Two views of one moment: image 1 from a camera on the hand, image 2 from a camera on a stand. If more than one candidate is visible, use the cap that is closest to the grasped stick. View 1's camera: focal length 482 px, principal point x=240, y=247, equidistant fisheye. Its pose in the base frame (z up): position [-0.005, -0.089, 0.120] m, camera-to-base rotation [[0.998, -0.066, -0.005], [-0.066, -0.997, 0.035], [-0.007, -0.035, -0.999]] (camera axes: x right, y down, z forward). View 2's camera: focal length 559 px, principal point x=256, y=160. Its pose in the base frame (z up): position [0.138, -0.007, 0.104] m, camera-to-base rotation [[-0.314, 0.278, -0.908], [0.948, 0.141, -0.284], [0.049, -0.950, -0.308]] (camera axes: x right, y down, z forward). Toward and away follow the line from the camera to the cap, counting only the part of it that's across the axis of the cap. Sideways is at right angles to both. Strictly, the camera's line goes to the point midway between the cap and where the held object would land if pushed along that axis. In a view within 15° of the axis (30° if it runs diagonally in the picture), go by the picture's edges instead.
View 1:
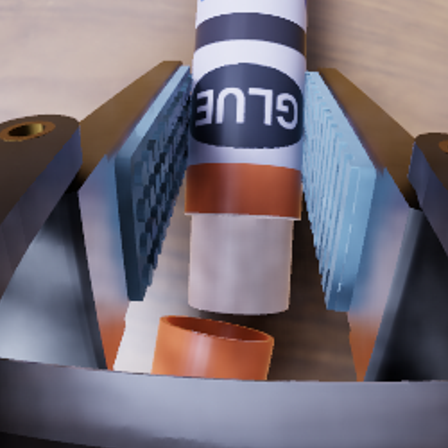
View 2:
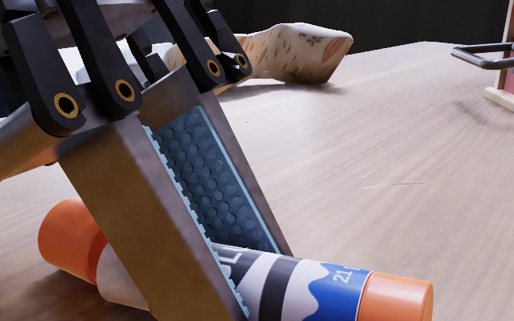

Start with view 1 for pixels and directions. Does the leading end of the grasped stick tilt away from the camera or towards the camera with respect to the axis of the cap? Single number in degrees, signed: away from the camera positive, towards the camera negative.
5

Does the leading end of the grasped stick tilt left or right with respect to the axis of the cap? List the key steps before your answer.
Leading end at x=238, y=305
50 mm back along its center line: x=248, y=87
If it were straight, that would be at x=277, y=96
The difference has a component of 29.9 px left
At about 4.27 px/mm, that's 29.9 / 4.27 = 7.0 mm
Its back end leans asin(7.0 / 50) = 8° that way, so its leading end points right
Answer: Right

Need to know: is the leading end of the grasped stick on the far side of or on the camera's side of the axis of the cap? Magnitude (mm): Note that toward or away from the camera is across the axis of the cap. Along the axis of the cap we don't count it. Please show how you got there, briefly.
View 1: leading end at x=238, y=305, cap at x=217, y=328
View 2: leading end at x=119, y=266, cap at x=114, y=250
Let g be the gap along the axis, d the offset away from view 1's camera, and s the offset to the right in view 1
s ≈ 3.7 mm
In view 1 it looks 6.1 mm out along the axis: 0.99 g + 0.14 d = 6.1
In view 2 it looks 4.3 mm across the axis (down is positive): 0.79 d + 0.61 s = 4.3
Solving: g = 5.8 mm, d = 2.6 mm
Answer: Far side, 2.6 mm

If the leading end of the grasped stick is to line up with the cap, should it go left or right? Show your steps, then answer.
Leading end at x=238, y=305, cap at x=217, y=328
Gap along the axis ≈ 5.8 mm
Pushed straight in, it lands at x=233, y=329
Its miss has a component of 16.4 px right
Scale that way ≈ 4.43 px/mm
Offset = 16.4 / 4.43 = 3.7 mm
Answer: Left
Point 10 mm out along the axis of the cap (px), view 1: x=225, y=284
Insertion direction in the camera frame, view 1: [-0.19, 0.98, -0.03]
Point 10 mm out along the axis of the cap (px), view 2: x=136, y=259
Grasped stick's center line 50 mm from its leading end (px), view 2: x=255, y=295
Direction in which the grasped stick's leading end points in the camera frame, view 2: [-0.91, -0.10, 0.41]
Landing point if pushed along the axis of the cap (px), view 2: x=107, y=261
